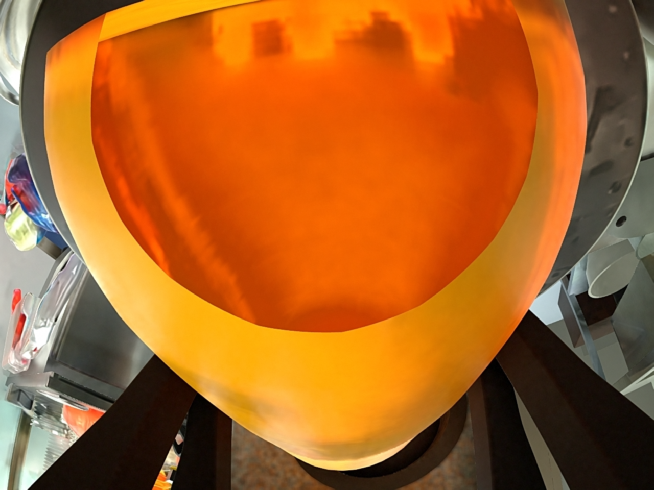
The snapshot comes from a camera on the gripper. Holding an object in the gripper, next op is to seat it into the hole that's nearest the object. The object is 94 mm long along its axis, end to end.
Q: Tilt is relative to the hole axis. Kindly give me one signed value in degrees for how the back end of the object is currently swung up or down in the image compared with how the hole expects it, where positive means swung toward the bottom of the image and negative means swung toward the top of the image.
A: -8°
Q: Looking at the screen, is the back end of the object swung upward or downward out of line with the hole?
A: upward
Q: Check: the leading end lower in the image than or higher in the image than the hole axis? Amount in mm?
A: 0.2 mm lower
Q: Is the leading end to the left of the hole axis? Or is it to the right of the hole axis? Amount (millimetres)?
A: 7.4 mm left
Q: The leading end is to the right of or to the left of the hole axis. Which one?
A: left
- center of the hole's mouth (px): (375, 409)
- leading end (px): (350, 400)
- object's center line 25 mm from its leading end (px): (346, 360)
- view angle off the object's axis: 22 deg
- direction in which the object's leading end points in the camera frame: [0.09, 0.74, 0.66]
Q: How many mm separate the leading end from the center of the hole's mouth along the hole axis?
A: Can't tell exactly when looking along the axis: about 9 to 21 mm. A look from the side would settle it.
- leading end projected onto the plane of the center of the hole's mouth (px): (353, 411)
